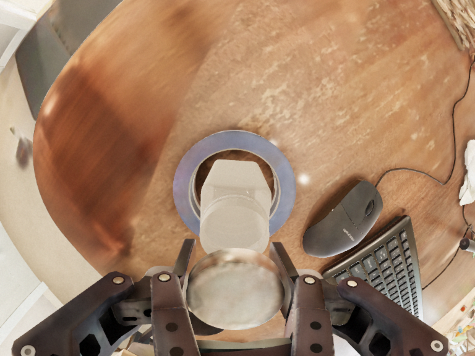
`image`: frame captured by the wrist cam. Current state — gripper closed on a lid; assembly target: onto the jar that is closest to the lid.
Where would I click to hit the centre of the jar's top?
(234, 238)

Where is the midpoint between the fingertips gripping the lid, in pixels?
(232, 253)

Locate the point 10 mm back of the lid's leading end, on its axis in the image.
(235, 300)

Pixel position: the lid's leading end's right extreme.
(281, 285)

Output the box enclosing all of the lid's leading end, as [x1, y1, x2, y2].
[188, 247, 281, 316]

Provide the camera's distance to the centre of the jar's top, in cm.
11.1 cm

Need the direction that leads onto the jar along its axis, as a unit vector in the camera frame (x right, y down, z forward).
[-0.01, -0.26, 0.96]

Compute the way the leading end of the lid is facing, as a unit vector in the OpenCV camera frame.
[-0.02, -0.20, 0.98]

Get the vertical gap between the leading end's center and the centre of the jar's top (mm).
18.9

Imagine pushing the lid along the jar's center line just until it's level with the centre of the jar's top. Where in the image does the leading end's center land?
(235, 263)

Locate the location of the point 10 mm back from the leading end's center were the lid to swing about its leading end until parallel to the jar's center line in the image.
(235, 301)

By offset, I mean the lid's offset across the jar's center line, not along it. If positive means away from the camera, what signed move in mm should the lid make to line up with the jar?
-16.6 mm

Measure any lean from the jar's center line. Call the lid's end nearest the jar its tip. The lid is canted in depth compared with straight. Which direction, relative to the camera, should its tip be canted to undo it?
Toward the camera

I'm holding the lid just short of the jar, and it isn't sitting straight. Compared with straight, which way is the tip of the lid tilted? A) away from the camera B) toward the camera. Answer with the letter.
A

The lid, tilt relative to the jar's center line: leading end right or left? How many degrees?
0°

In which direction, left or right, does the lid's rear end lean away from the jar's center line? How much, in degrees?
0°
